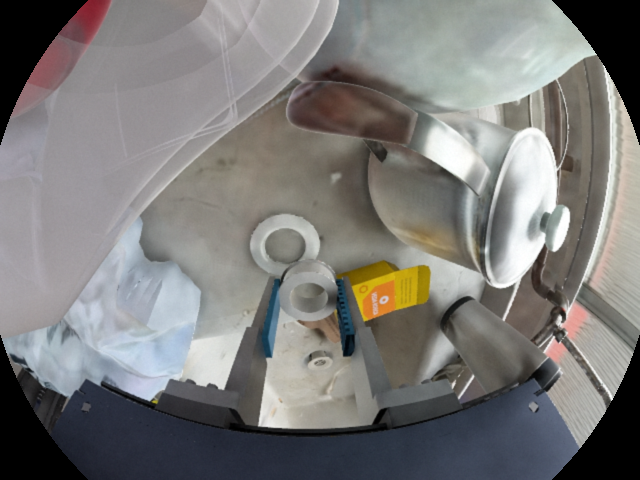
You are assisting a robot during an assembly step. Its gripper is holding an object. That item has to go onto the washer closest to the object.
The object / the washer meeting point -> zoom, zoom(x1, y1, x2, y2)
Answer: zoom(230, 200, 400, 370)
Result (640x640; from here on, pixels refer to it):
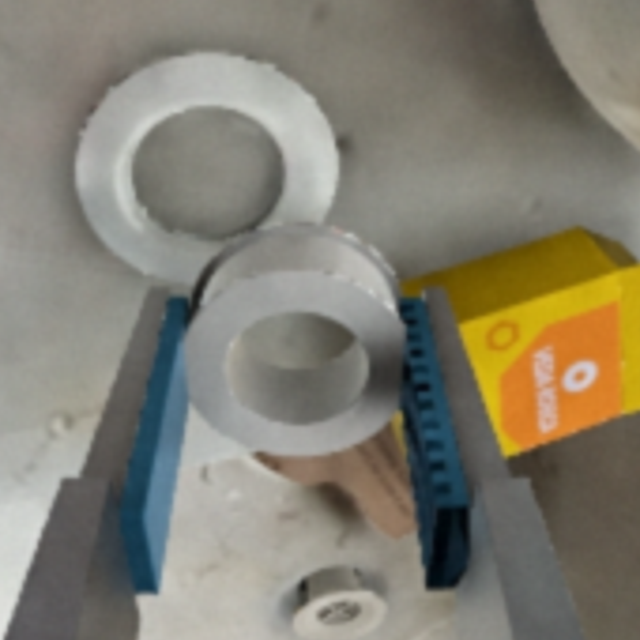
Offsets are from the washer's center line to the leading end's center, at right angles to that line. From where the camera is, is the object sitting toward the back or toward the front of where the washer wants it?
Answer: back
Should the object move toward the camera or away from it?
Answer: toward
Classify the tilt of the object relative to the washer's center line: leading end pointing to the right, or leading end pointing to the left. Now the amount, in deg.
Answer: right, 9 degrees
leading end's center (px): (297, 316)
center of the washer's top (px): (207, 176)
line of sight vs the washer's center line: 25 degrees
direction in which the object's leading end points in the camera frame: [-0.03, -0.38, 0.92]
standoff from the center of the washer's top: 33.1 mm
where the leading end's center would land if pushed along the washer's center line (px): (271, 225)
